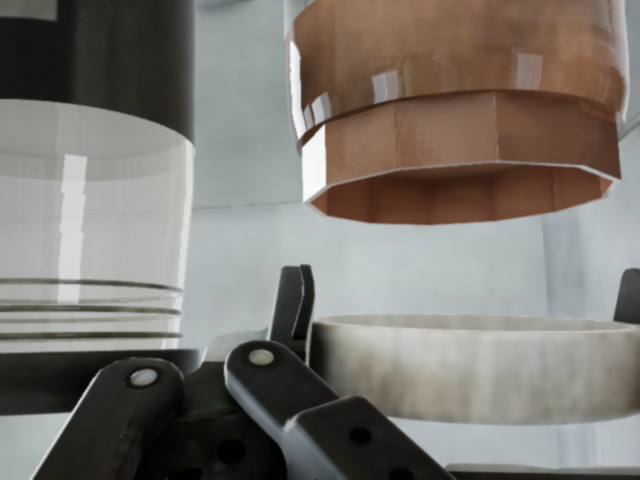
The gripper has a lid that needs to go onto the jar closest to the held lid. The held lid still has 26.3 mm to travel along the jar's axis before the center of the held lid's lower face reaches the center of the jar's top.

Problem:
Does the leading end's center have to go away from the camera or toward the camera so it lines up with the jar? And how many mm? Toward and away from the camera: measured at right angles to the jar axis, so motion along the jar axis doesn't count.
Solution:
Toward, 5 mm

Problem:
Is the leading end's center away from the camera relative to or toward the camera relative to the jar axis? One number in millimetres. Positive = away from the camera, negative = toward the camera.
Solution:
5

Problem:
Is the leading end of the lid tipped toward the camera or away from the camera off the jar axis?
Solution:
Toward

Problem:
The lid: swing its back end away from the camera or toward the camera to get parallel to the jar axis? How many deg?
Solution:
Toward, 4°

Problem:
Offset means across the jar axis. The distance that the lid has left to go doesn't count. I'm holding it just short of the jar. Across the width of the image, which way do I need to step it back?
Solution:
To the left.

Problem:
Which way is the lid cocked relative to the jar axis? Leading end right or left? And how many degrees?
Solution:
Right, 3°

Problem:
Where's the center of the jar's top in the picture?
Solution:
(455, 200)

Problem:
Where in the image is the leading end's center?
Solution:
(467, 320)

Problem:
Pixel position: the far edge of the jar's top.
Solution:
(457, 224)

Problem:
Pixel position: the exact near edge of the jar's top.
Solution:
(453, 162)

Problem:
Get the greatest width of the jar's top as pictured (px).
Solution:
313 px

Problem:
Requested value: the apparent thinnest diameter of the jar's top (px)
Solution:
61 px

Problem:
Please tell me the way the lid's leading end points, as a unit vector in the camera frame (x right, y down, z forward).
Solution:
[0.01, -1.00, 0.06]

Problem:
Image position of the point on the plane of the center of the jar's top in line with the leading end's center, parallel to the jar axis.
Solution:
(461, 204)

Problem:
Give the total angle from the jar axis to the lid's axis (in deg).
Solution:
5°
